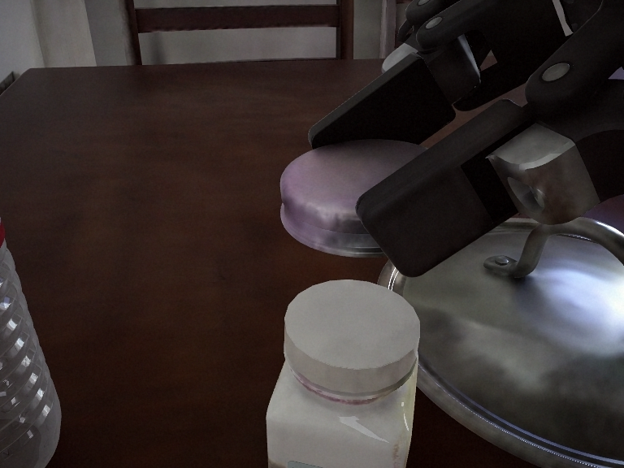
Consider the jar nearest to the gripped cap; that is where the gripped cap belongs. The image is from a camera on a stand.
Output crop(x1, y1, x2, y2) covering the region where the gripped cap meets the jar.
crop(190, 80, 530, 420)
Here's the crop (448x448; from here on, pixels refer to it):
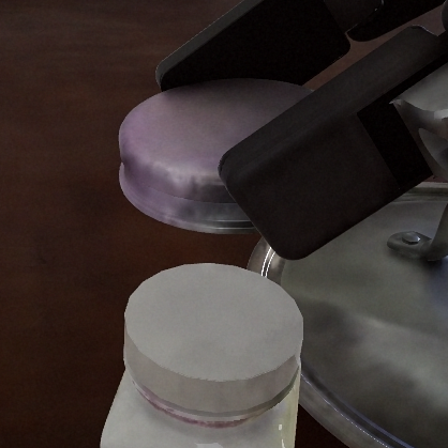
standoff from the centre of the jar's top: 3.5 cm
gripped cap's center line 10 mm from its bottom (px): [233, 123]
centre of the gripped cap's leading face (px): [234, 171]
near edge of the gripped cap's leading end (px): [230, 236]
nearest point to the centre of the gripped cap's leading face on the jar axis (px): [225, 172]

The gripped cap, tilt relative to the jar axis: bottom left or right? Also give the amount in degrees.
right, 5.5 deg

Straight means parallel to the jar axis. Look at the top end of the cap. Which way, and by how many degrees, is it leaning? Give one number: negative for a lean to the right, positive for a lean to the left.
+5.5°
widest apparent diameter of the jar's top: 180 px
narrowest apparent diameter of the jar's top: 117 px
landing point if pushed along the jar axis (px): [222, 313]
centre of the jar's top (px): [213, 315]
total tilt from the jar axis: 5.5 deg
